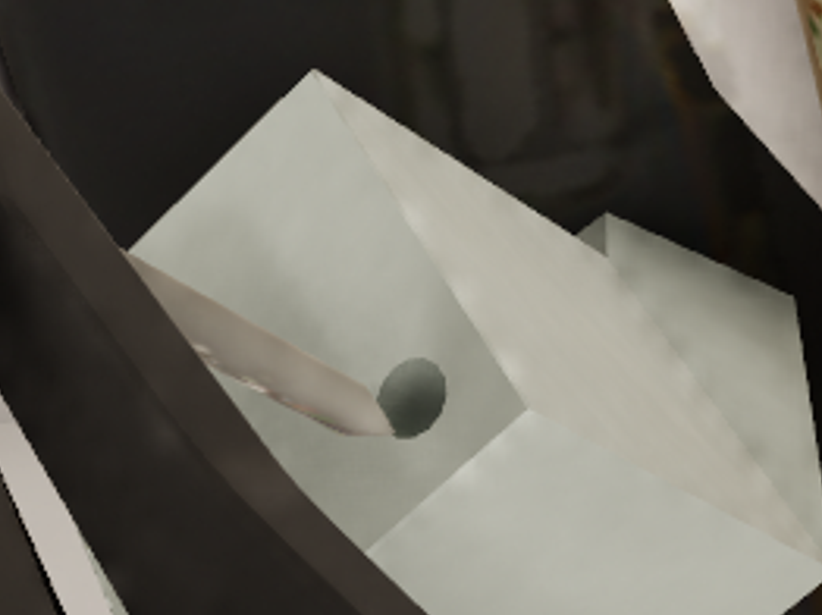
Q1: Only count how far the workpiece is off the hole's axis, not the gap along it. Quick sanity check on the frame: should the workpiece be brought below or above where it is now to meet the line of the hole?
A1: Above
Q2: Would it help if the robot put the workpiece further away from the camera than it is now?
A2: Yes
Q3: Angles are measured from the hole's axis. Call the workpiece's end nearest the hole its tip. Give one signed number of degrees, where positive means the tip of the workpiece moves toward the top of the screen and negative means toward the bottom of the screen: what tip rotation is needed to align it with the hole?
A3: 2
